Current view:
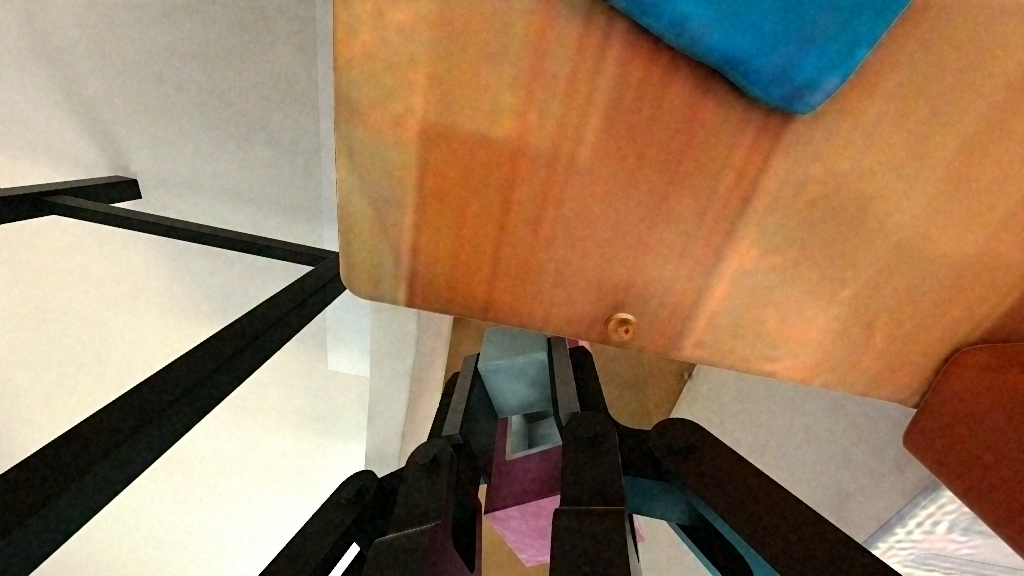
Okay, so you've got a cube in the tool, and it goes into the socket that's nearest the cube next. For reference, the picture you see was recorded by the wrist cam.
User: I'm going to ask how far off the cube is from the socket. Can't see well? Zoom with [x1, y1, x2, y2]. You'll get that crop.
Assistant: [440, 310, 660, 530]
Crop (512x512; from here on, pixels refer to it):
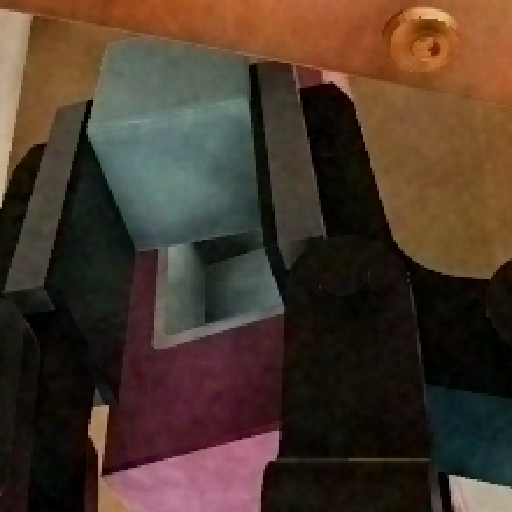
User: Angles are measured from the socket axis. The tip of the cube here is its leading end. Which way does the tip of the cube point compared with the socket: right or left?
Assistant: Left
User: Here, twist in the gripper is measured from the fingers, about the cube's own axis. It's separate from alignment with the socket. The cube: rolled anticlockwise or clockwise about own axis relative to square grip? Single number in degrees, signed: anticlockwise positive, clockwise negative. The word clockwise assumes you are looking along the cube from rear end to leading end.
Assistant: 0.2
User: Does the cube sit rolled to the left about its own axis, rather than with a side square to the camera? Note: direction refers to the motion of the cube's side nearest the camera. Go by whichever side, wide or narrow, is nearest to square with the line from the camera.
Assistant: yes
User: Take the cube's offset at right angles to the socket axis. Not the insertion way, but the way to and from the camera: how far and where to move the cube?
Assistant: 6.8 mm closer to the camera
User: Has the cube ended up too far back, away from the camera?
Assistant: Yes
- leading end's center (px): (211, 186)
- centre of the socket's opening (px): (239, 245)
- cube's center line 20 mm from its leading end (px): (176, 87)
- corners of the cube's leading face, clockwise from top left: (147, 152), (277, 125), (290, 227), (135, 256)
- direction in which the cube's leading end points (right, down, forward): [0.29, 0.88, 0.39]
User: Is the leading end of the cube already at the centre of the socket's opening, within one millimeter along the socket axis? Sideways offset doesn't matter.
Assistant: no
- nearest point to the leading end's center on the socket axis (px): (220, 214)
